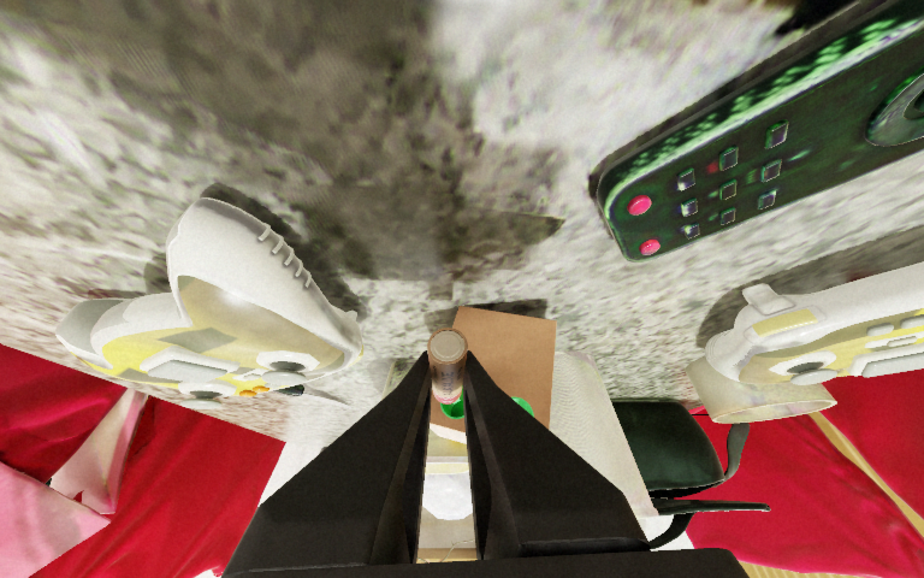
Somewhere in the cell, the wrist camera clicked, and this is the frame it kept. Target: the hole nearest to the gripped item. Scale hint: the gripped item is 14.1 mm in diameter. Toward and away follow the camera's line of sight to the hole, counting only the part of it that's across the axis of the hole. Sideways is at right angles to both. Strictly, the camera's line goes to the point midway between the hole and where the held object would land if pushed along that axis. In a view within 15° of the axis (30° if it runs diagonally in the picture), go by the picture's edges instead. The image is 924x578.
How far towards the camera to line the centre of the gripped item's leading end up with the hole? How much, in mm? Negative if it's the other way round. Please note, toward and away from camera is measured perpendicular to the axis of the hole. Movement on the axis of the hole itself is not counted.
4
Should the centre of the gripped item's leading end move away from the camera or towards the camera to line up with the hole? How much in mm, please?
Towards, 4 mm
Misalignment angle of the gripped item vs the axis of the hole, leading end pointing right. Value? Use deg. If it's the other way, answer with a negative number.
-9
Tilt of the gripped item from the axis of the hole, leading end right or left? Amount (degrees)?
Left, 9°
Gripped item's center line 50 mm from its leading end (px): (447, 345)
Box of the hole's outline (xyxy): [441, 385, 472, 417]
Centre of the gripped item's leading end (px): (447, 390)
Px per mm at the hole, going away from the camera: 2.0
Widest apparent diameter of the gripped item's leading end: 29 px
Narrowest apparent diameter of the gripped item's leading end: 28 px
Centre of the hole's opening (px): (456, 400)
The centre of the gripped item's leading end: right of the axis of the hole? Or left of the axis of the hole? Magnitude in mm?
Left, 2 mm
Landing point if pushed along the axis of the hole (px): (450, 396)
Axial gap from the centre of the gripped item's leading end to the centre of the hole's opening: 10 mm
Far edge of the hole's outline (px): (449, 387)
